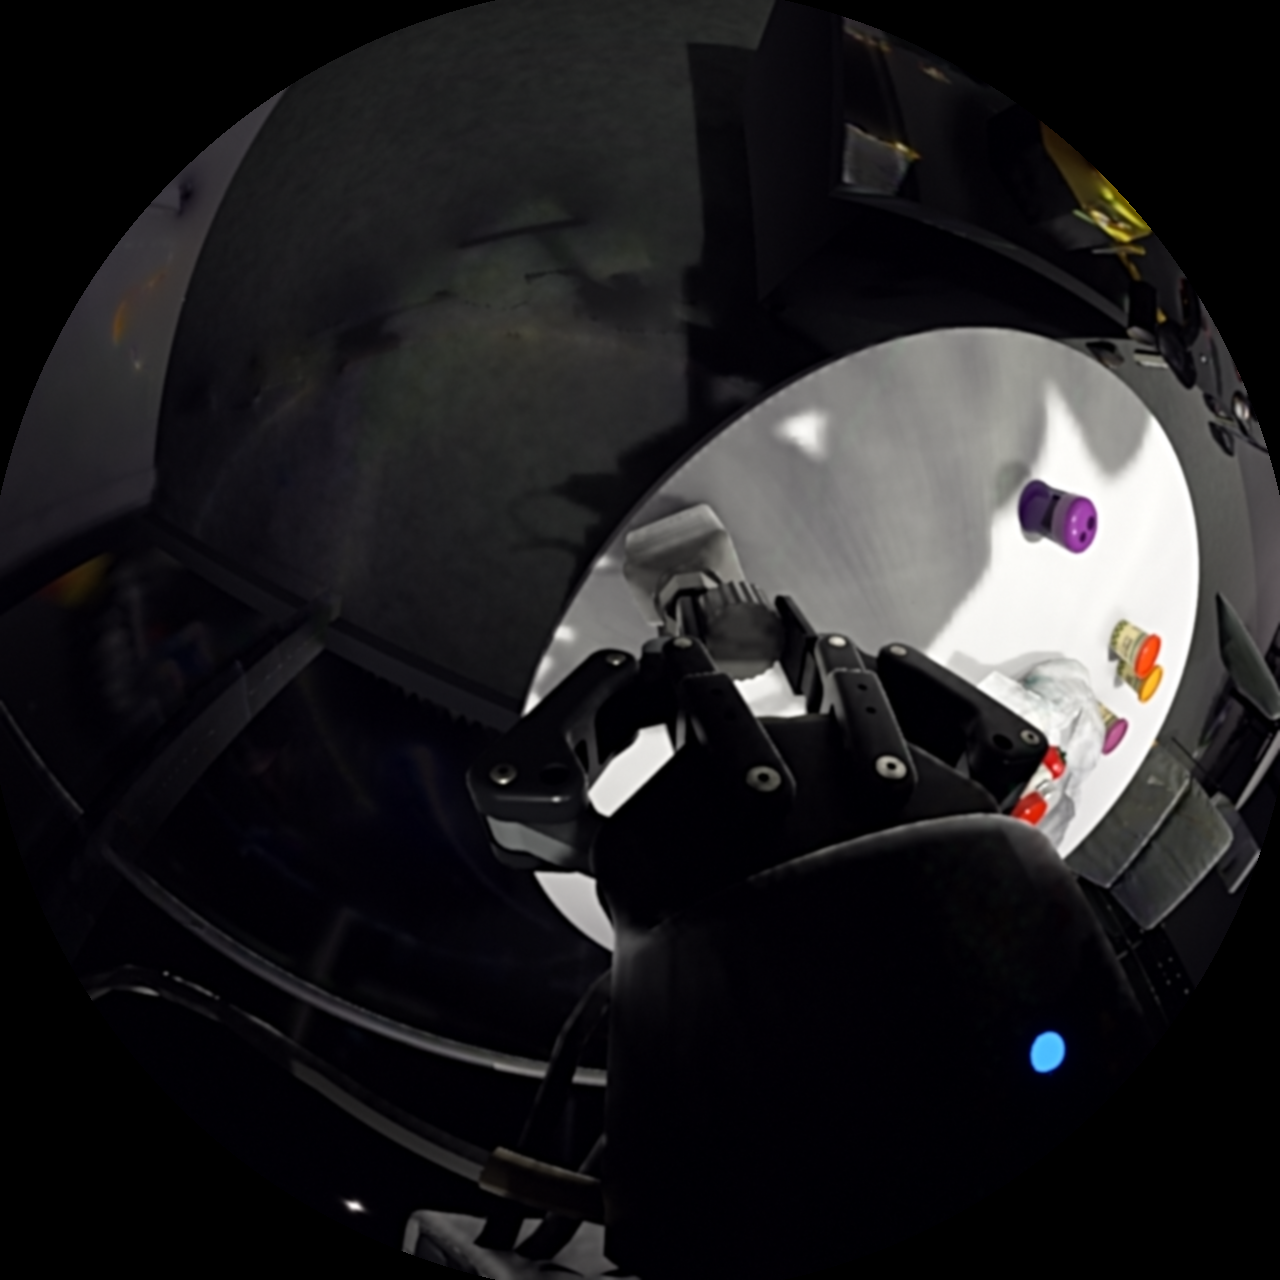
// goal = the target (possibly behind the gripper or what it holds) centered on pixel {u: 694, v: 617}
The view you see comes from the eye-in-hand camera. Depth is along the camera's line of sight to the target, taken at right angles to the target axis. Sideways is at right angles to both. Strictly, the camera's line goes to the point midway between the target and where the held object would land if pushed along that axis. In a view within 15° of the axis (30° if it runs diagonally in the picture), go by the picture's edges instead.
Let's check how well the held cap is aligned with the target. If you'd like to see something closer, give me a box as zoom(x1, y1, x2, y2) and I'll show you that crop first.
zoom(610, 450, 860, 700)
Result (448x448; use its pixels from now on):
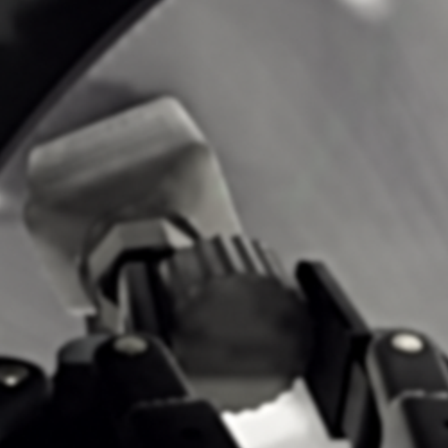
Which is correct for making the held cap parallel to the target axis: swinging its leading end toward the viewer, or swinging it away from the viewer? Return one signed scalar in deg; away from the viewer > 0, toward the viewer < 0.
0
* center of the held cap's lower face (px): [220, 305]
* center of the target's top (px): [151, 299]
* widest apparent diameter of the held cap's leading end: 154 px
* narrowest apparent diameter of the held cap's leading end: 137 px
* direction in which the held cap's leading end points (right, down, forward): [0.01, -0.47, 0.88]
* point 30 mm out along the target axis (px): [168, 366]
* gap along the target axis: 8.9 mm
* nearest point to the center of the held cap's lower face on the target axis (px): [156, 317]
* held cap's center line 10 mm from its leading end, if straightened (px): [229, 326]
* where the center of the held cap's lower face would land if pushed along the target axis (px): [213, 288]
